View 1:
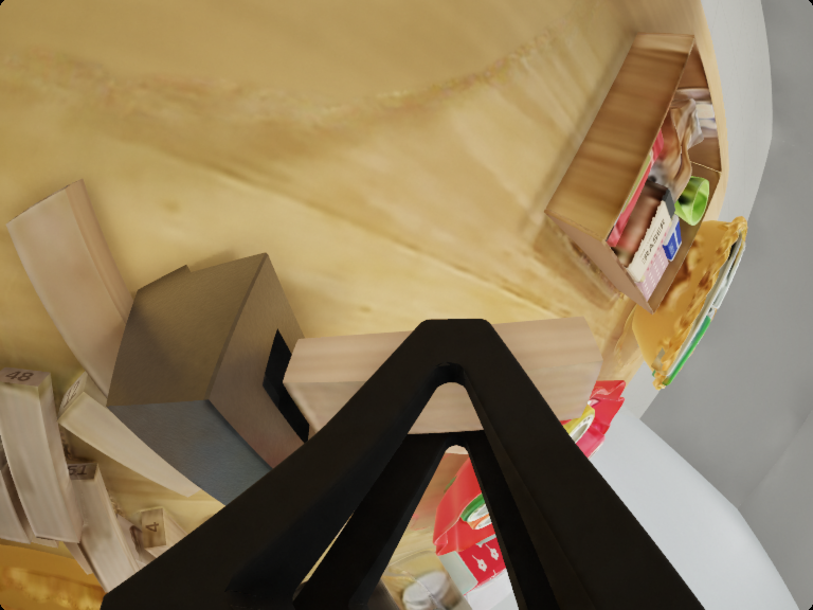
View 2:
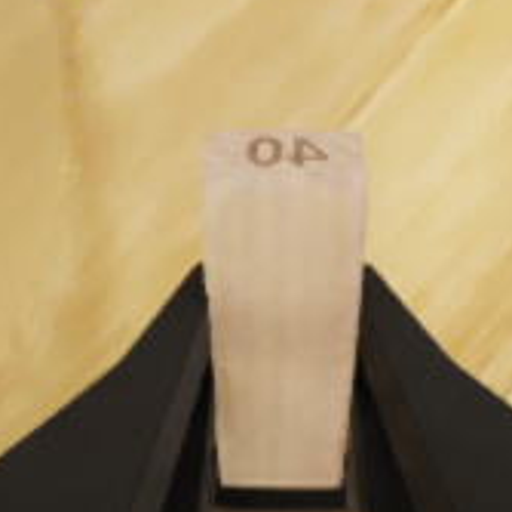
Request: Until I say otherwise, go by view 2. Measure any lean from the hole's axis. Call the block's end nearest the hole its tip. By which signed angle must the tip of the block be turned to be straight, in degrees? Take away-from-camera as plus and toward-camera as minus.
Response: -7.9°
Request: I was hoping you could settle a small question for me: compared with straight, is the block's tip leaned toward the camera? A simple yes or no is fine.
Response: No
